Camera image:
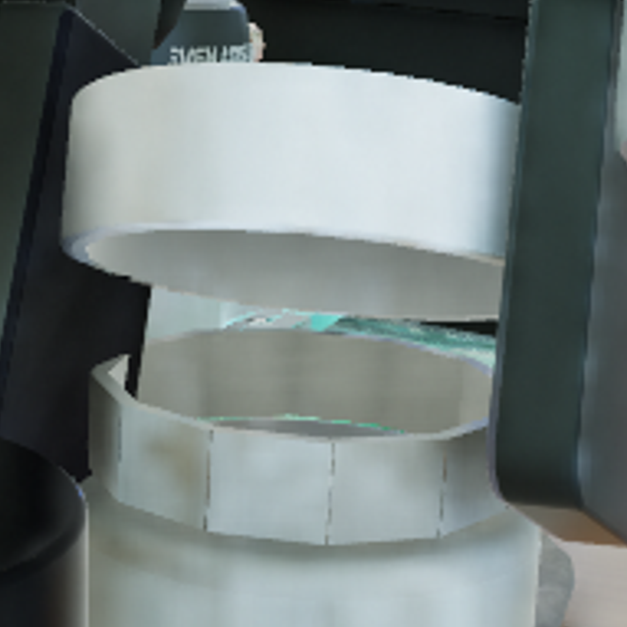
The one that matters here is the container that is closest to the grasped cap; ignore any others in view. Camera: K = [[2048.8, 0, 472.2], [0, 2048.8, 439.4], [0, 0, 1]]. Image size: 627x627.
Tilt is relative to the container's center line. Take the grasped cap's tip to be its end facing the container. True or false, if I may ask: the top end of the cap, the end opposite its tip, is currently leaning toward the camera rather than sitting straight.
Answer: False
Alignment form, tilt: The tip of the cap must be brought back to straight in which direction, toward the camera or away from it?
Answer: The tip must be brought back 21° away from the camera.
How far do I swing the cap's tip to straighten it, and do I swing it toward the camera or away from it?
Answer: 21°, away from the camera
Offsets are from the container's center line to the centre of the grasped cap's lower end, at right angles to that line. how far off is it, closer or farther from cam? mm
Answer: closer, 4.4 mm
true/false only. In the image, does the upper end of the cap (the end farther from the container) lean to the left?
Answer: false
